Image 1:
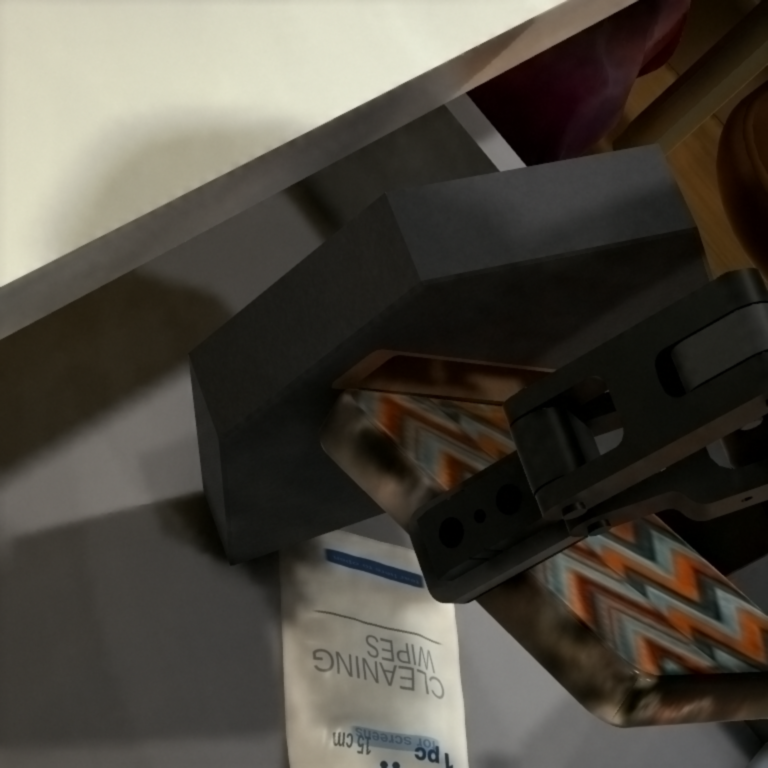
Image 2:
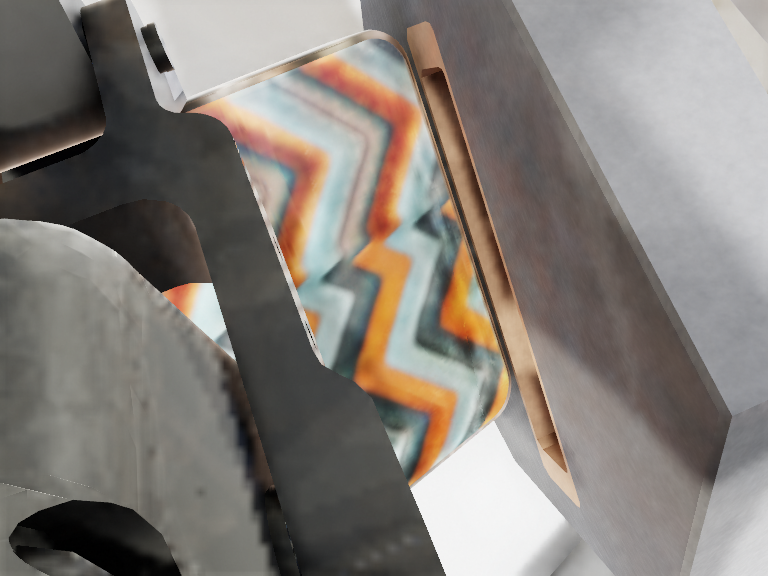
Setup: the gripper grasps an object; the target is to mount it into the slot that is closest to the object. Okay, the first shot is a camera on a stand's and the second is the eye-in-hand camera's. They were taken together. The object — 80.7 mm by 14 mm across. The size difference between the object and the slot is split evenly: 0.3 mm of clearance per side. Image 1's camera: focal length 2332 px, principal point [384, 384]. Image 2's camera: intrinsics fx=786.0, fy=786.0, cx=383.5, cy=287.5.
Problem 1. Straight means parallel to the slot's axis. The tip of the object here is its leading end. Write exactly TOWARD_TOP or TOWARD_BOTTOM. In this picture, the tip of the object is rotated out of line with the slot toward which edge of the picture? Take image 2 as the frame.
TOWARD_TOP
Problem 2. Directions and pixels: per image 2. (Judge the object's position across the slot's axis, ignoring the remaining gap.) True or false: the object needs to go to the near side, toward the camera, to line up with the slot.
True
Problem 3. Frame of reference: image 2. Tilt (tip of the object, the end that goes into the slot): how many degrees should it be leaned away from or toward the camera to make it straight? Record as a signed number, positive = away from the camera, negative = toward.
-24°
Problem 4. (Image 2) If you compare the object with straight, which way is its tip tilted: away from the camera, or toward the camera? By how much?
Away from the camera, 24 degrees
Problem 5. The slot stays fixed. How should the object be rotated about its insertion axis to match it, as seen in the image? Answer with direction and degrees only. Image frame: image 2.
counterclockwise 2 degrees
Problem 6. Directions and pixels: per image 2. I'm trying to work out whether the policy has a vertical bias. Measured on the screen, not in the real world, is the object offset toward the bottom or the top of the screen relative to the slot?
Top
